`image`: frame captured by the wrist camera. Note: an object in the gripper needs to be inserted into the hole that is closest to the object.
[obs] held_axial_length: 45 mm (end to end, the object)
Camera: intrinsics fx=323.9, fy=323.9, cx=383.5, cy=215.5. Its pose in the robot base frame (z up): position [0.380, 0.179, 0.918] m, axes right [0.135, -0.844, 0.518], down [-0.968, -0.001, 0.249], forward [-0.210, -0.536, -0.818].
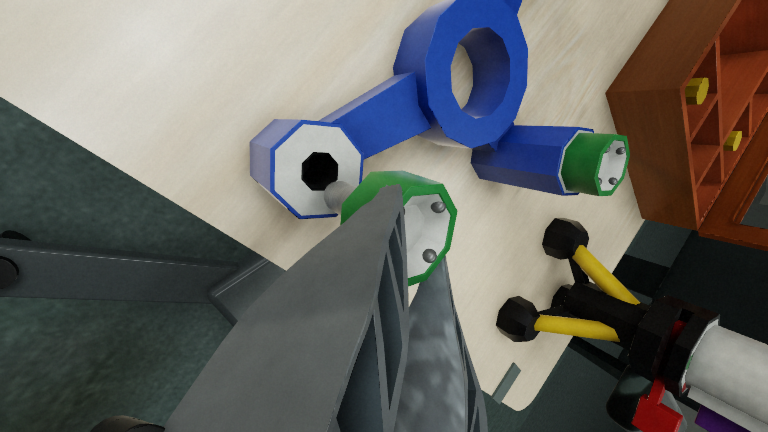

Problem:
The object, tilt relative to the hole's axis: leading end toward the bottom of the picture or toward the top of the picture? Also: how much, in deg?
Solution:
up, 1°

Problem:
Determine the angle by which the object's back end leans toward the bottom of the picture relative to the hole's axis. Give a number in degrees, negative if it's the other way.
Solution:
1

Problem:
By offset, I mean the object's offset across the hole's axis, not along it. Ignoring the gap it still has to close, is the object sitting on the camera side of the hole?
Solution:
No

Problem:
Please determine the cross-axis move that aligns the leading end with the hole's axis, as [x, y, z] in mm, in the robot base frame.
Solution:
[7.3, 4.6, 0.0]

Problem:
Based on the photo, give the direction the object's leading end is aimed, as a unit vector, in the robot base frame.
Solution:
[0.07, 0.14, -0.99]

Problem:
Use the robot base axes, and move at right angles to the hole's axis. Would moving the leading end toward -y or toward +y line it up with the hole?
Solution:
+y

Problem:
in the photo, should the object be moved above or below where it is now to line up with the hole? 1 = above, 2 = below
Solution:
1

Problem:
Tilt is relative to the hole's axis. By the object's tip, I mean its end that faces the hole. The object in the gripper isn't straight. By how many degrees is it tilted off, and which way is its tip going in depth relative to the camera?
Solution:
9°, tip toward the camera

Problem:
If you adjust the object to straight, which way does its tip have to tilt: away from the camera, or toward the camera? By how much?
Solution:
Away from the camera, 9 degrees
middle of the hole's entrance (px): (320, 171)
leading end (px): (334, 194)
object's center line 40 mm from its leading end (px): (407, 231)
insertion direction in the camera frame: [-0.52, -0.25, 0.82]
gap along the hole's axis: 5 mm
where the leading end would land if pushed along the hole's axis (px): (329, 191)
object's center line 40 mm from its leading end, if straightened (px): (392, 222)
